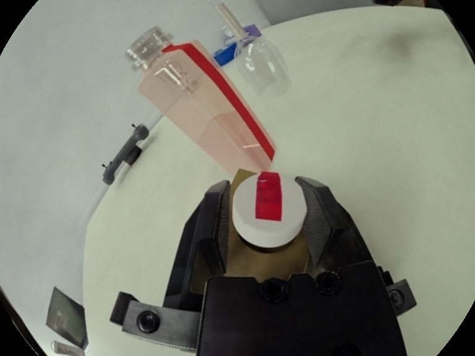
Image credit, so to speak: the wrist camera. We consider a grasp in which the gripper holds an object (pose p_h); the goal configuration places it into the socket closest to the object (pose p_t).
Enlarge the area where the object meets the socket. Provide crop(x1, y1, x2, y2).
crop(190, 180, 310, 300)
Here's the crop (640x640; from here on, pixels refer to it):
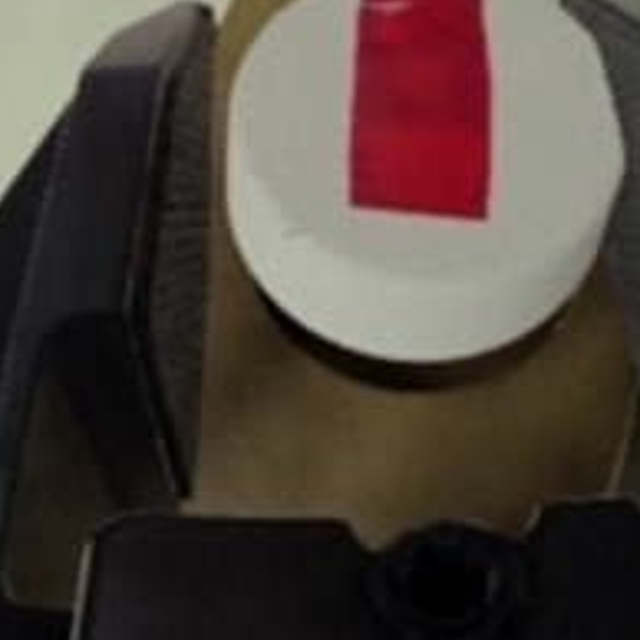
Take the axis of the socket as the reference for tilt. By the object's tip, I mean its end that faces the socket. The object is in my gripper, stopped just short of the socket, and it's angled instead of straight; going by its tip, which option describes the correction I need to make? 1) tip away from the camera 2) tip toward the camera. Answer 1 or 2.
1
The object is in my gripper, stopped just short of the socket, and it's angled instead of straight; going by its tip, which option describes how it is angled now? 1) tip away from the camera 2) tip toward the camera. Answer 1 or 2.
2
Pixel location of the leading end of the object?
(419, 180)
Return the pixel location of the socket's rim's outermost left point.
(247, 190)
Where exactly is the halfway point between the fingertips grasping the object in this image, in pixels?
(412, 4)
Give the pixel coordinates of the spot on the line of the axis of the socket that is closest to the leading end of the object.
(428, 176)
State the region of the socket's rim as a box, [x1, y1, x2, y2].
[243, 66, 594, 391]
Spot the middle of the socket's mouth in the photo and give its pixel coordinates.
(421, 218)
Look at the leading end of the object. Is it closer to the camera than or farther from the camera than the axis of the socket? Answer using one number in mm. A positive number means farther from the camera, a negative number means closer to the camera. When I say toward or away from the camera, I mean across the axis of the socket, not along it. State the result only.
-0.7
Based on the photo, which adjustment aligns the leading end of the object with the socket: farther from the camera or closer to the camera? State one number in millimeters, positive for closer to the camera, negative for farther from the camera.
-0.7
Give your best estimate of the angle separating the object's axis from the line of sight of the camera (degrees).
30 degrees
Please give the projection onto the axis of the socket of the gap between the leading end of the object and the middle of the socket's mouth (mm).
12.4 mm
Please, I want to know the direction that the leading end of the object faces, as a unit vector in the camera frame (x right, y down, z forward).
[0.06, 0.66, 0.75]
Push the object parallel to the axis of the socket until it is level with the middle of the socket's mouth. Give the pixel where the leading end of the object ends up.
(413, 222)
